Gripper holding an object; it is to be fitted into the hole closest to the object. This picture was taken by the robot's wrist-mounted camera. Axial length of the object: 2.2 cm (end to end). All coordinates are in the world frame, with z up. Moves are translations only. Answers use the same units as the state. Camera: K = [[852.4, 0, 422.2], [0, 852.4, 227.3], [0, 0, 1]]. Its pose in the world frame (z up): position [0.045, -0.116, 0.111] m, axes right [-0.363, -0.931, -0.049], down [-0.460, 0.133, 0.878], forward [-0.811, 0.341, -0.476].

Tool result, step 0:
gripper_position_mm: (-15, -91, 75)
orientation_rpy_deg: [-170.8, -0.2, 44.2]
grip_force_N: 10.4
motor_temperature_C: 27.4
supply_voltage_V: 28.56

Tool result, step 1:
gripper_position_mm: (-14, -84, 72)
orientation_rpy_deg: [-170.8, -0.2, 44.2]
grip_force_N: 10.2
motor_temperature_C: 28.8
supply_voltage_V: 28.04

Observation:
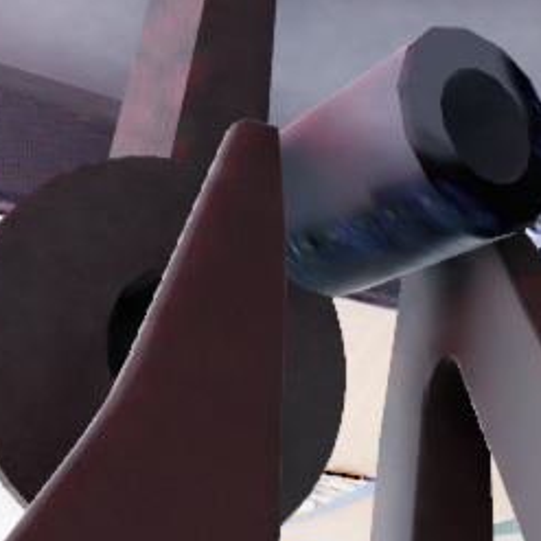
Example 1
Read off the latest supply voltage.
28.04 V

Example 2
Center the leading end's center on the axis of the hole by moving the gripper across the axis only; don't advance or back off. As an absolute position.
(-18, -86, 76)

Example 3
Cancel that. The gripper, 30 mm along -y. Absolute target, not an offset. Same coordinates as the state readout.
(-14, -114, 72)
